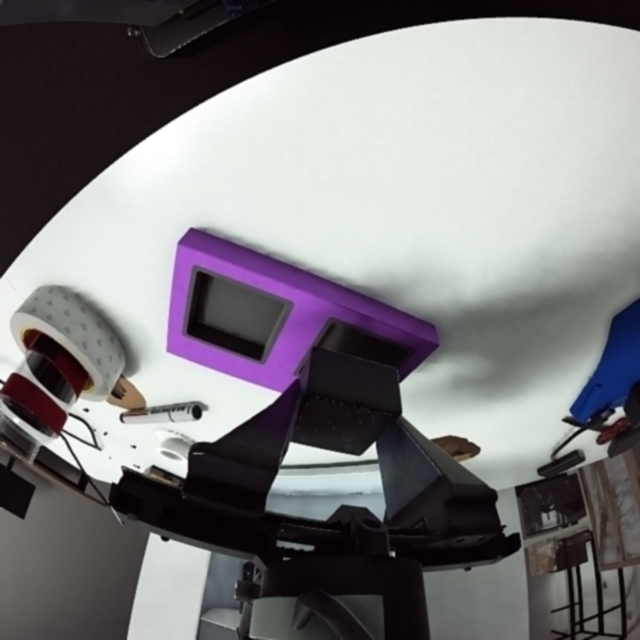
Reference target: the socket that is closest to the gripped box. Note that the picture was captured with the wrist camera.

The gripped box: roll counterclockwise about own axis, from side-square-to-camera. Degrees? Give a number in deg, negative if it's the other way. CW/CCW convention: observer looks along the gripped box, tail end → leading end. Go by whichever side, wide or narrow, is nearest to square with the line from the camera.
-19

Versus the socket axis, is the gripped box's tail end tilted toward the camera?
Yes

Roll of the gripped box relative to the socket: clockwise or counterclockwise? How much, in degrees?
Counterclockwise, 6°

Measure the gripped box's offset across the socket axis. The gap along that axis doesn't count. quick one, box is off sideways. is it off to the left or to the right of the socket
to the left

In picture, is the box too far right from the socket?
No

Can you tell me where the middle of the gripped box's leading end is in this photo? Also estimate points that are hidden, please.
(340, 384)

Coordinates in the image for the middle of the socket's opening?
(351, 363)

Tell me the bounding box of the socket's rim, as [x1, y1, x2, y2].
[297, 321, 410, 395]

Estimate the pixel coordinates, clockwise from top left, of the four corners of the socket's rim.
(332, 321), (410, 351), (365, 395), (297, 373)

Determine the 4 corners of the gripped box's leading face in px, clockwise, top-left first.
(313, 343), (398, 367), (361, 415), (289, 397)

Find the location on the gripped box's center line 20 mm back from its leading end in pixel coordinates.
(339, 413)

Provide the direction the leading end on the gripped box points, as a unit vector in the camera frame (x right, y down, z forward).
[0.08, -0.64, 0.77]

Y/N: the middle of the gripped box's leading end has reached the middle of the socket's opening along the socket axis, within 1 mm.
No

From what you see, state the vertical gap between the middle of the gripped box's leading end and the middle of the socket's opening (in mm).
17.0 mm

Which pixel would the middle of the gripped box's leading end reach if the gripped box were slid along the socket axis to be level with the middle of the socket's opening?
(341, 361)

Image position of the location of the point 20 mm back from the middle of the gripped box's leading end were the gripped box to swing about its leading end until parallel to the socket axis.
(338, 414)
